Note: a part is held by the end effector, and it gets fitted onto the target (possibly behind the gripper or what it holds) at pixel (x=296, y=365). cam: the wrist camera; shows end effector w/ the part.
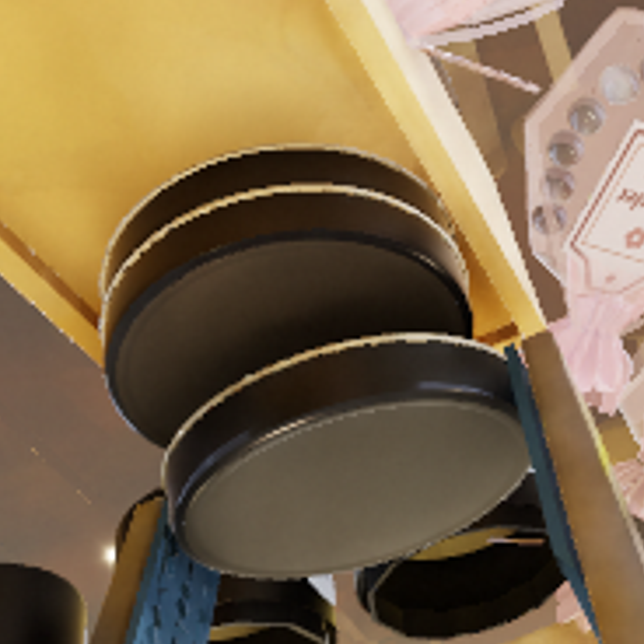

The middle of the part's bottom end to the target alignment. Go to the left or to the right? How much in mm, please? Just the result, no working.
left, 7.8 mm
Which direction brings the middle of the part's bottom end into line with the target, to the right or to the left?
left
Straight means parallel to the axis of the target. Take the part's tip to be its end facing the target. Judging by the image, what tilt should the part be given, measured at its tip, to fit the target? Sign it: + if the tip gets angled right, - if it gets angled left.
3°
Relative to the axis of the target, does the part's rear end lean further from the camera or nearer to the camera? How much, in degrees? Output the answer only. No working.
further, 7°
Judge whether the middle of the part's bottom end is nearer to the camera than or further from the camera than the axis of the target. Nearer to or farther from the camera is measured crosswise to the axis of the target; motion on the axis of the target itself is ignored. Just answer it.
further
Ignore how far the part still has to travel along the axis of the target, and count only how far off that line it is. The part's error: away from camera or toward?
Away from the camera.
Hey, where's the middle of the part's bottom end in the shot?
(351, 442)
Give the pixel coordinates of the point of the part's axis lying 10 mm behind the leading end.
(363, 494)
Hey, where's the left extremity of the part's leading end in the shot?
(163, 487)
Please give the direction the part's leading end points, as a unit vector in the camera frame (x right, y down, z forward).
[-0.26, -0.68, 0.69]
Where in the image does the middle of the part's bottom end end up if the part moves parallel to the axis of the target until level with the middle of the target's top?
(346, 409)
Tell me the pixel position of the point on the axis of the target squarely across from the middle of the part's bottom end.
(300, 397)
